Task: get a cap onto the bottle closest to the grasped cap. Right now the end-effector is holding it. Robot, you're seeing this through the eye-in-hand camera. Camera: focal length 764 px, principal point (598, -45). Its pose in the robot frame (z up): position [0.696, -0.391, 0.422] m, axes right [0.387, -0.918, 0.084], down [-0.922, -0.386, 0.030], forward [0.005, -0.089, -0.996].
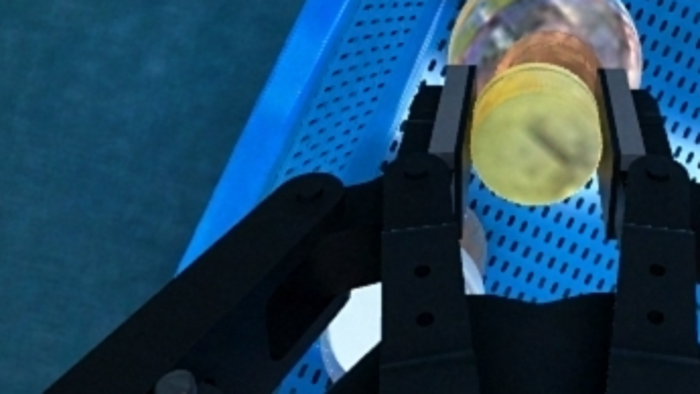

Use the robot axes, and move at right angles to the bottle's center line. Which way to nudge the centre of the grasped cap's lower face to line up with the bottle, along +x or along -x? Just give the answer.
+x
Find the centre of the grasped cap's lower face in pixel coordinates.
(535, 120)
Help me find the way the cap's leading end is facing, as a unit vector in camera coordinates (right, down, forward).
[-0.08, -0.26, 0.96]
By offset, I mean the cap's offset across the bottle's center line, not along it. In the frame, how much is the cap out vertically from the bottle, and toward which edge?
1.7 mm, toward the bottom edge
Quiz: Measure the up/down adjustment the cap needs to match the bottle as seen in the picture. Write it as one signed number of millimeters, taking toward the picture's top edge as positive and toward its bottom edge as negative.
+1.7 mm
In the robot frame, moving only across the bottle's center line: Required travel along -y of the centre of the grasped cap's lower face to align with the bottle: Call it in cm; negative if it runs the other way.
0.32
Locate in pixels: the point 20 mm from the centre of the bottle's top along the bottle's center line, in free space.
(553, 114)
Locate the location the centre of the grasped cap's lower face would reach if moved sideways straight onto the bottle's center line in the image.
(553, 113)
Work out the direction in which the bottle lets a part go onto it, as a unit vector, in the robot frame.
[0.00, 0.00, -1.00]
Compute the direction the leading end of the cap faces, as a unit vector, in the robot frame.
[0.22, 0.09, -0.97]
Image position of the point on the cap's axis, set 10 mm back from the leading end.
(535, 141)
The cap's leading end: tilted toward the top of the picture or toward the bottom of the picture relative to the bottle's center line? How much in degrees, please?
14° up
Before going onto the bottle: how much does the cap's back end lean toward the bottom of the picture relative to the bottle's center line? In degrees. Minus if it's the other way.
14
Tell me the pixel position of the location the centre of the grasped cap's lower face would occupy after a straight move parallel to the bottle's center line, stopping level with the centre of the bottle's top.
(535, 103)
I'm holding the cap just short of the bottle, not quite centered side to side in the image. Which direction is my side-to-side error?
Leftward.
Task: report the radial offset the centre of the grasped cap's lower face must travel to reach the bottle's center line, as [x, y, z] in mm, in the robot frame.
[3.2, -3.2, 0.0]
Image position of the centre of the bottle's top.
(551, 96)
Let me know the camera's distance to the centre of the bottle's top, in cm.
20.7 cm
